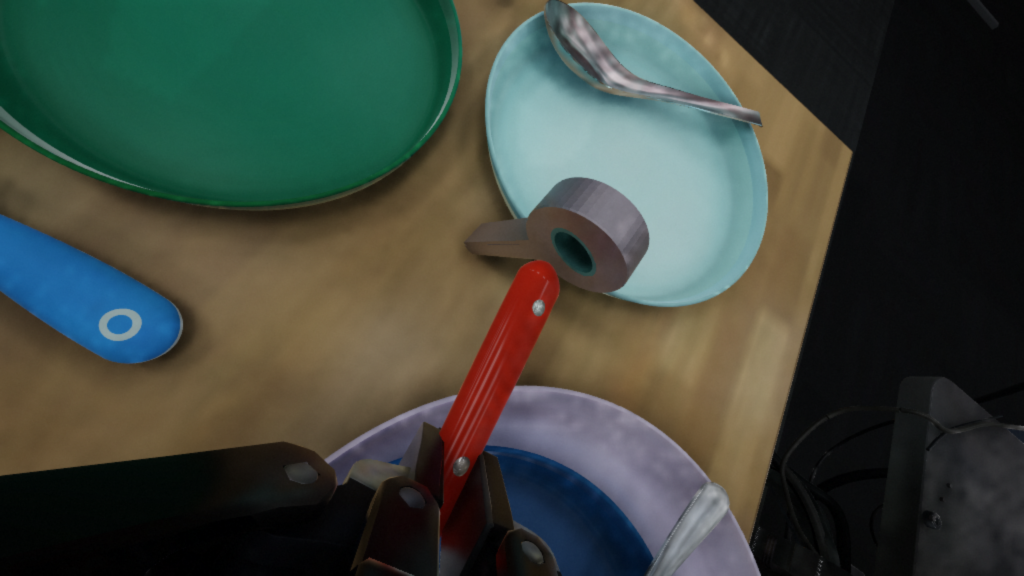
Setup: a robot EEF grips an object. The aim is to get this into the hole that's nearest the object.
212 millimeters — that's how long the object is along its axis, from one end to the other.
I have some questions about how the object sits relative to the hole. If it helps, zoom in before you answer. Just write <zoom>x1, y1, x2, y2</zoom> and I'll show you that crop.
<zoom>330, 160, 670, 500</zoom>
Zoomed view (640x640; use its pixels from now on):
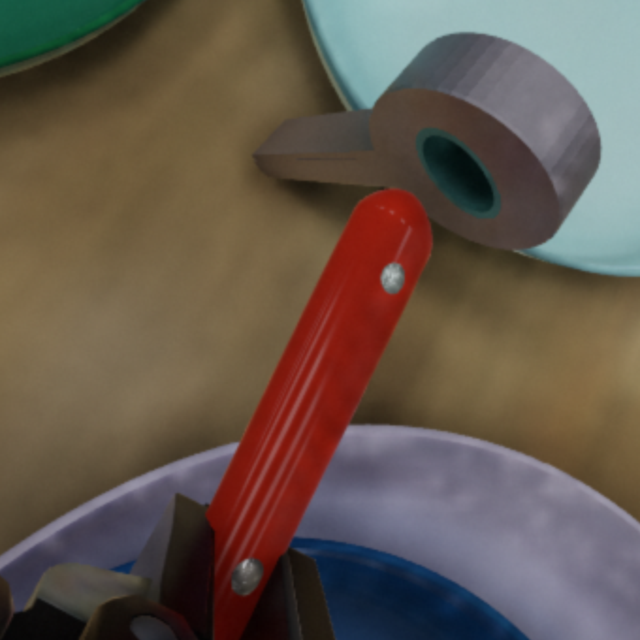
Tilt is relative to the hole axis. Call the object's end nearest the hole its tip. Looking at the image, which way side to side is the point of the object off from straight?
Left
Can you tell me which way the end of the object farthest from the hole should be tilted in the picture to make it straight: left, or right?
Left
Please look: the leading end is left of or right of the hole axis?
left
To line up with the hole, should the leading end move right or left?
right
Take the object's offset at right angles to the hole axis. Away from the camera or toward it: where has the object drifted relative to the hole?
Away from it
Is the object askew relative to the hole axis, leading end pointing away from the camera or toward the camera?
toward
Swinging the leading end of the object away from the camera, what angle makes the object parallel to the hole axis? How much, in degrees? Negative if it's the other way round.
6
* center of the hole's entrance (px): [458, 175]
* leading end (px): [411, 194]
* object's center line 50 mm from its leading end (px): [280, 453]
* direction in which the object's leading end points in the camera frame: [0.45, -0.85, 0.28]
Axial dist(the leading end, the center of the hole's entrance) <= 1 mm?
no
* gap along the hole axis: 0.79 cm
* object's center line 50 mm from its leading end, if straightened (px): [232, 420]
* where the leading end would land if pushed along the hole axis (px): [435, 165]
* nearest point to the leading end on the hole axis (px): [434, 205]
